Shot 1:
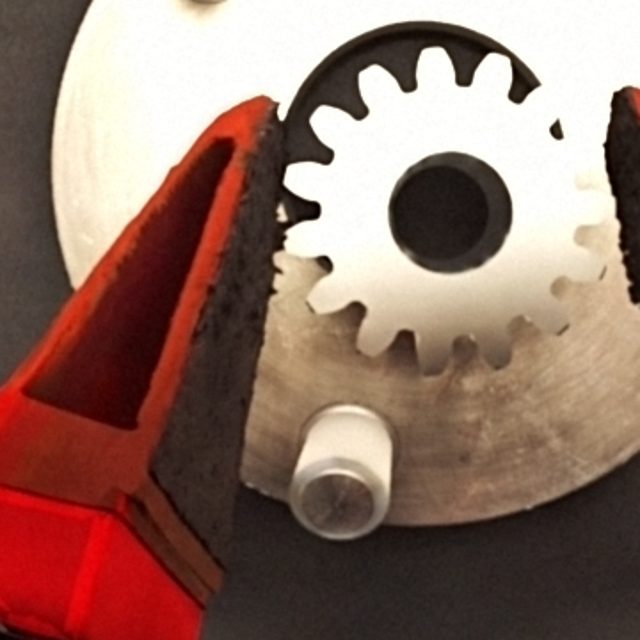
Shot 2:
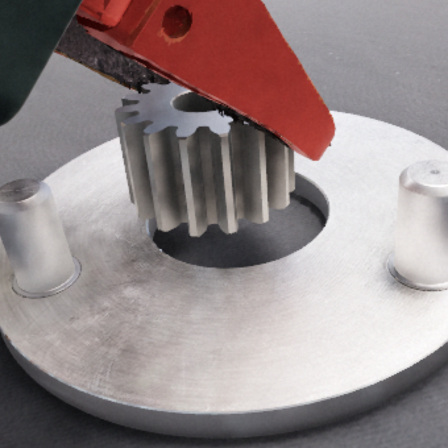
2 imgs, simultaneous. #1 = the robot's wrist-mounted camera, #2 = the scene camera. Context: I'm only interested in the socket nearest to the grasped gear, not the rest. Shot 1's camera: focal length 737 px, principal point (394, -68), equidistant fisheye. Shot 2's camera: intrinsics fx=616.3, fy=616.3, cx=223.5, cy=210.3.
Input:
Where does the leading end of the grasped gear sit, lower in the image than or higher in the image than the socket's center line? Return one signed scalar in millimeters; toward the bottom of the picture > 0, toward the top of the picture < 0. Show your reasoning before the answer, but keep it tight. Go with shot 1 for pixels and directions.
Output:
Lower end at (440, 212), socket at (422, 160)
Gap along the axis ≈ 11.4 mm
Pushed straight in, it lands at (436, 210)
Its miss has a component of 49.8 px toward the bottom of the picture
Scale that way ≈ 5.7 px/mm
Offset = 49.8 / 5.7 = 8.7 mm
So: 8.7

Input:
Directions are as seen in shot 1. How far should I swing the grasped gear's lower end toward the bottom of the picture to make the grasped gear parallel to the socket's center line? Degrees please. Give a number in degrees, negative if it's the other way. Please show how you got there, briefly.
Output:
Lower end at (440, 212)
20 mm back along its center line: (448, 212)
If it were straight, that would be at (448, 218)
The difference has a component of 5.9 px toward the top of the picture
At about 7.51 px/mm, that's 5.9 / 7.51 = 0.8 mm
Its back end leans asin(0.8 / 20) = 2° that way, so its lower end points toward the bottom of the picture
So: -2
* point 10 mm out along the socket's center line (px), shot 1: (424, 158)
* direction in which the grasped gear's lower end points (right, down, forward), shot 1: [0.01, 0.37, 0.93]
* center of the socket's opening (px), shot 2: (237, 210)
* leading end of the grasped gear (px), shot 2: (212, 191)
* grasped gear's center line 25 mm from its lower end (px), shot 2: (203, 100)
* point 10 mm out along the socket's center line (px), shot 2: (233, 179)
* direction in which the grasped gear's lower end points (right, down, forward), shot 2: [0.08, 0.85, 0.52]
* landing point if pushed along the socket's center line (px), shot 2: (217, 226)
